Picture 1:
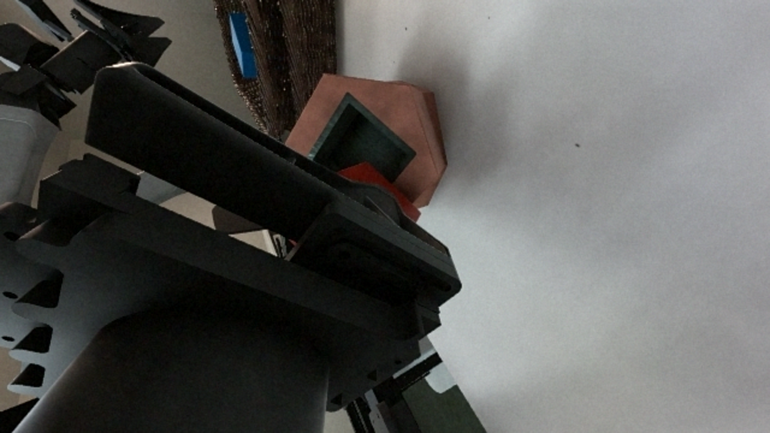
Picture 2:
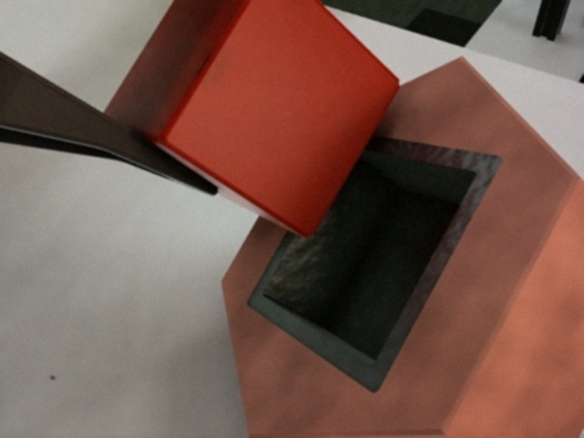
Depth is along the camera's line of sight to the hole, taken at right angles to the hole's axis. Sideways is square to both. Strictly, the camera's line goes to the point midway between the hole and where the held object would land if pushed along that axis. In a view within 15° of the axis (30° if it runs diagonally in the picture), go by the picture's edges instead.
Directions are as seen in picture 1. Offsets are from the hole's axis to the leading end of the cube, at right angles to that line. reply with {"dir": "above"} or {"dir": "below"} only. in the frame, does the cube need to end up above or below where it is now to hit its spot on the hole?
{"dir": "above"}
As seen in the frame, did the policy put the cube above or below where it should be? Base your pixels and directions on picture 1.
Below
